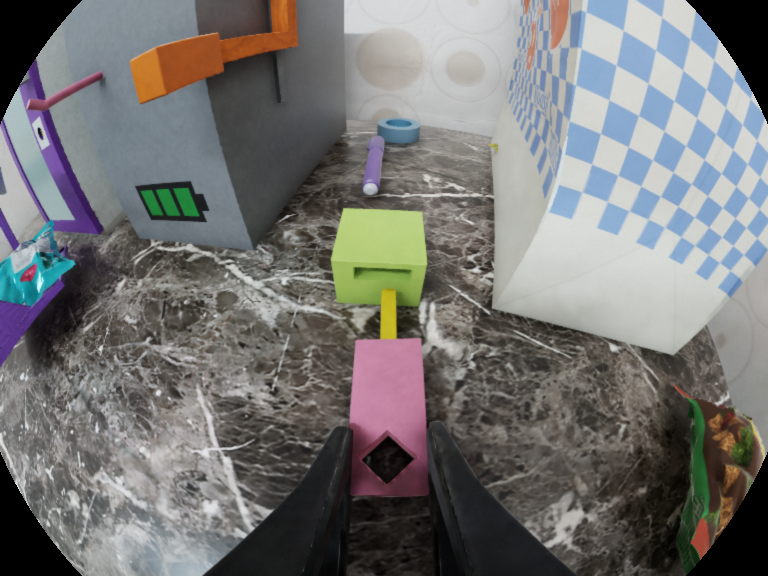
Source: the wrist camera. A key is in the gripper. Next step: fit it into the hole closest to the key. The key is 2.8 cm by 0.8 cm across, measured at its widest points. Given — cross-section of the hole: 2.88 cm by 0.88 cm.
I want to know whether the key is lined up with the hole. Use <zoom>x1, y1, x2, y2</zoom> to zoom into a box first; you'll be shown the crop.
<zoom>240, 220, 530, 510</zoom>
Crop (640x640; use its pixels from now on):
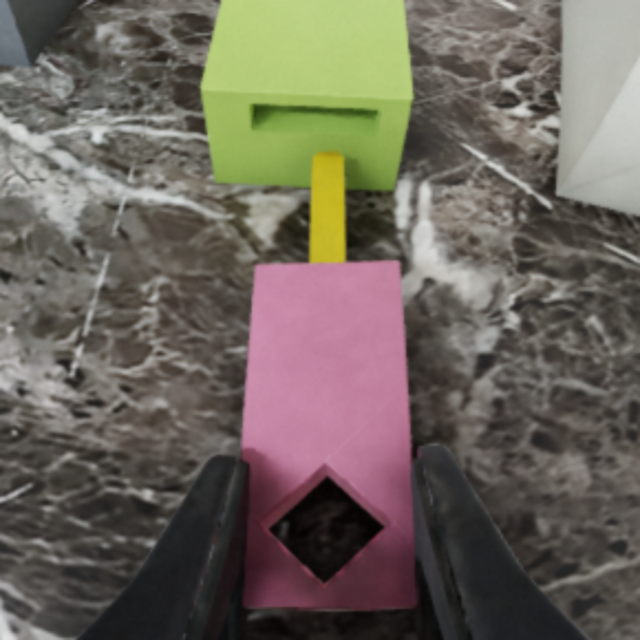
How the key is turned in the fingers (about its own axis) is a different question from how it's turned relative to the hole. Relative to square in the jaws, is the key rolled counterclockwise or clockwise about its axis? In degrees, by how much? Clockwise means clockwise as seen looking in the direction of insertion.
2° counterclockwise
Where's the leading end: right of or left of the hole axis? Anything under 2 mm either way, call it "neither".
right
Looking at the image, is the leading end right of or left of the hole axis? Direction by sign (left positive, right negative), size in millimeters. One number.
-3
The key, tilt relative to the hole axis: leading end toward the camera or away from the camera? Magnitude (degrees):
3° away
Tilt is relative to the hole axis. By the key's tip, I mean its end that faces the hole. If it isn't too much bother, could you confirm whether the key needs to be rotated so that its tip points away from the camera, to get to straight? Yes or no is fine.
No
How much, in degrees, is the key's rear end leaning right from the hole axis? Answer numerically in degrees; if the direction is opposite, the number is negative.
1
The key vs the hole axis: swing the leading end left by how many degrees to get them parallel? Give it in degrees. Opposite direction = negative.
-1
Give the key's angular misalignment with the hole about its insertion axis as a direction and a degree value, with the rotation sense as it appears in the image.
anticlockwise 5 deg
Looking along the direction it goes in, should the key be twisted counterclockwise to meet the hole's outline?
No.
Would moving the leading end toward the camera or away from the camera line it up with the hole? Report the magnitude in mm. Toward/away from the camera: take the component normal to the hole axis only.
9 mm toward
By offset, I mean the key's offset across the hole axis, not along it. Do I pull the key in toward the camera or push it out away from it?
Pull it in toward the camera, 9 mm.
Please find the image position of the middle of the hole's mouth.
[315, 120]
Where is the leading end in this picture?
[328, 157]
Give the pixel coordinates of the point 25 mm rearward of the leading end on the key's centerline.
[328, 247]
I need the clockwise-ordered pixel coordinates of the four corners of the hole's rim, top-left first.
[249, 103], [381, 109], [377, 136], [251, 130]
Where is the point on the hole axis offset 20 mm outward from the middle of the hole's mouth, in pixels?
[311, 193]
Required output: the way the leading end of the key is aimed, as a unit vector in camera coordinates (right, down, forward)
[0.01, -0.73, 0.69]
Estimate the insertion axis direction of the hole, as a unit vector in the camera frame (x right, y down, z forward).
[0.04, -0.76, 0.64]
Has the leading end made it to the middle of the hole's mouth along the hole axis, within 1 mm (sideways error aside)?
no
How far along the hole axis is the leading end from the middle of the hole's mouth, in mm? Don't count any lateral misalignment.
3 mm
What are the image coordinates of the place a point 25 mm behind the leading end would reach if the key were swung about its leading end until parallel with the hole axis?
[325, 251]
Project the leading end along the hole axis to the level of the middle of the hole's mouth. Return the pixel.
[328, 145]
